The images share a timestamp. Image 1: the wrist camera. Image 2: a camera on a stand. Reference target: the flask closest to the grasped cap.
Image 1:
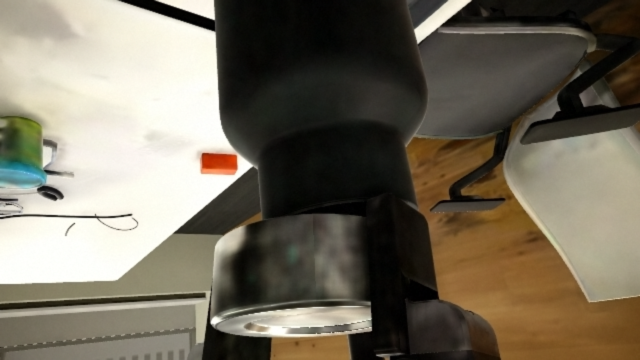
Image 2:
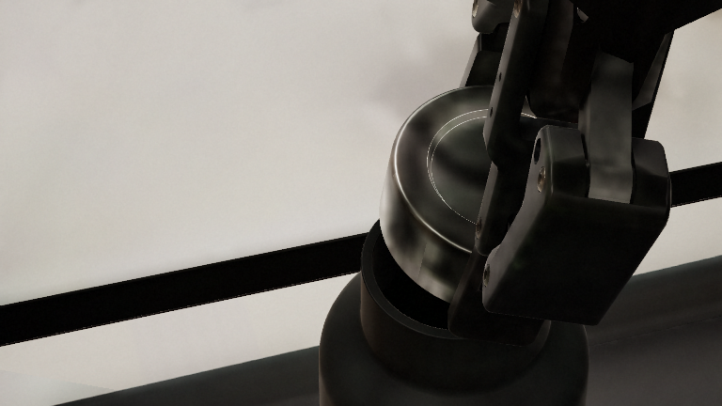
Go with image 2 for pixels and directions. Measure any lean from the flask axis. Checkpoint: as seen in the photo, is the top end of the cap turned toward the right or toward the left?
right
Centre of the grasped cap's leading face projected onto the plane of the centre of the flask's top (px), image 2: (489, 242)
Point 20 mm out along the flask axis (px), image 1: (350, 288)
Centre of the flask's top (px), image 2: (457, 261)
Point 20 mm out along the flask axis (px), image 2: (460, 210)
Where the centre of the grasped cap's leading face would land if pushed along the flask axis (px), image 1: (309, 225)
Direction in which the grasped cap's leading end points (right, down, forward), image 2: [-0.14, 0.62, 0.77]
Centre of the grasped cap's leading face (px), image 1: (311, 248)
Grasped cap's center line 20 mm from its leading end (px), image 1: (314, 317)
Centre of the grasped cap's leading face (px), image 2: (490, 224)

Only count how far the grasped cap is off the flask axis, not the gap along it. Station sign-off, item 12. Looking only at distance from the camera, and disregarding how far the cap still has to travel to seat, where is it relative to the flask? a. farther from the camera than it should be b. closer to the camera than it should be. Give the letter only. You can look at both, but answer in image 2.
a

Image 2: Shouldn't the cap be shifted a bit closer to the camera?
Yes

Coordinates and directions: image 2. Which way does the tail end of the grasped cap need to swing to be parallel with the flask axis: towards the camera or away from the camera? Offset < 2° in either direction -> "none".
none
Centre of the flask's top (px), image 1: (340, 223)
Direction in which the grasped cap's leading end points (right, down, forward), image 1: [-0.05, -0.89, 0.45]
